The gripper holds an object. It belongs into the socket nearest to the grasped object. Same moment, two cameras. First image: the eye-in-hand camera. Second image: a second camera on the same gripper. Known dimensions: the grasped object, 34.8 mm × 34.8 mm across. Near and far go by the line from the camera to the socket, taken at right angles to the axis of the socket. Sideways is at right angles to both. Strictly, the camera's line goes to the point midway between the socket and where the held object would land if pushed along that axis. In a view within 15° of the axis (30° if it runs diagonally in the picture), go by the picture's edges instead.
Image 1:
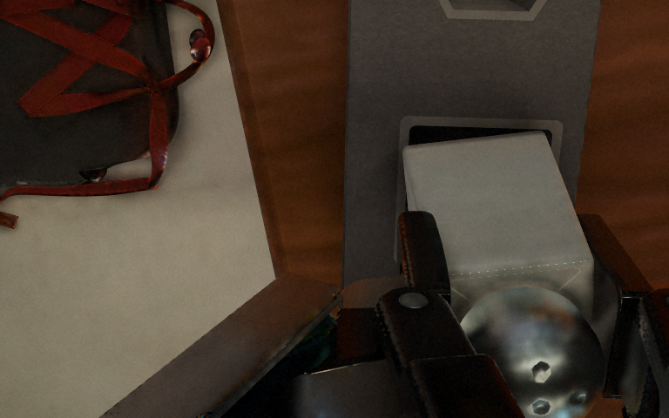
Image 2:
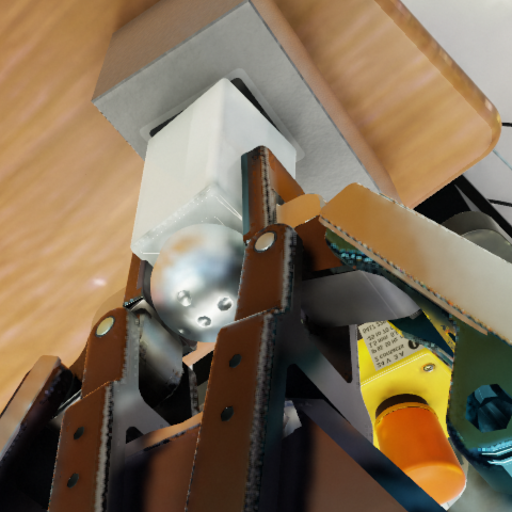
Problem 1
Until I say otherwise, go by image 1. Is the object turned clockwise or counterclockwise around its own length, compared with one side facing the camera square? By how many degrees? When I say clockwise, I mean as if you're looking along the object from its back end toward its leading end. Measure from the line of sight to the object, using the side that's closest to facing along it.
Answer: clockwise, 12°

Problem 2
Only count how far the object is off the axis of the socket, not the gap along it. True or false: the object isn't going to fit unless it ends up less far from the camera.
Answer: True

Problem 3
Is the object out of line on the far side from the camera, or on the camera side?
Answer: On the far side from the camera, 0.7 mm.

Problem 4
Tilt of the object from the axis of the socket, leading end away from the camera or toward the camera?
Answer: toward

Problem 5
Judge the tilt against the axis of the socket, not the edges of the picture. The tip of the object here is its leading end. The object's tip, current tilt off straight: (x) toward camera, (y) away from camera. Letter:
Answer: x

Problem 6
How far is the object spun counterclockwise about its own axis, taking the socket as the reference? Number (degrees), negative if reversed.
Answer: 9

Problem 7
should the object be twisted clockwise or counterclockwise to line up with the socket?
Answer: clockwise

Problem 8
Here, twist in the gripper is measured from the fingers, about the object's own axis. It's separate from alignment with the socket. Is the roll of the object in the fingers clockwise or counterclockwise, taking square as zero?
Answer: counterclockwise
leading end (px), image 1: [476, 200]
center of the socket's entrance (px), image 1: [475, 194]
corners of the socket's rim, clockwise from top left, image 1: [409, 125], [553, 129], [537, 261], [402, 255]
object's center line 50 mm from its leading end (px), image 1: [510, 309]
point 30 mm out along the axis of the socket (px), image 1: [491, 238]
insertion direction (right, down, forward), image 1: [0.05, -0.34, 0.94]
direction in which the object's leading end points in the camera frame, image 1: [0.03, -0.44, 0.90]
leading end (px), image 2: [221, 145]
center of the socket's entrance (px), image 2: [223, 143]
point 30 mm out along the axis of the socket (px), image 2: [226, 199]
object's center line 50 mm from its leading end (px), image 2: [212, 237]
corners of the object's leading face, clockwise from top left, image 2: [146, 140], [225, 74], [297, 150], [218, 209]
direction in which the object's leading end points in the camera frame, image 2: [0.07, -0.43, 0.90]
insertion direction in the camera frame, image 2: [-0.01, -0.50, 0.87]
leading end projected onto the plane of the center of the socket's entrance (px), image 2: [221, 142]
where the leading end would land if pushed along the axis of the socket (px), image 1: [475, 197]

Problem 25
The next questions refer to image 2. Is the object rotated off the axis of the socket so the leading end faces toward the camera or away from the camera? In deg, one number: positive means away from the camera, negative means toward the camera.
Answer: 5

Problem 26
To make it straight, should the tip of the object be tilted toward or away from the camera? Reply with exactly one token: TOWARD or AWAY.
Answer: TOWARD

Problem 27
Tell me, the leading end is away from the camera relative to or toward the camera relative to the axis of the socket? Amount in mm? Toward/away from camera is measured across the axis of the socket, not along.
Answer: toward, 0.6 mm

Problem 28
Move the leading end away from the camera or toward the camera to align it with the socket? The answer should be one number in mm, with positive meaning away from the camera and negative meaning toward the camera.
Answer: 0.6
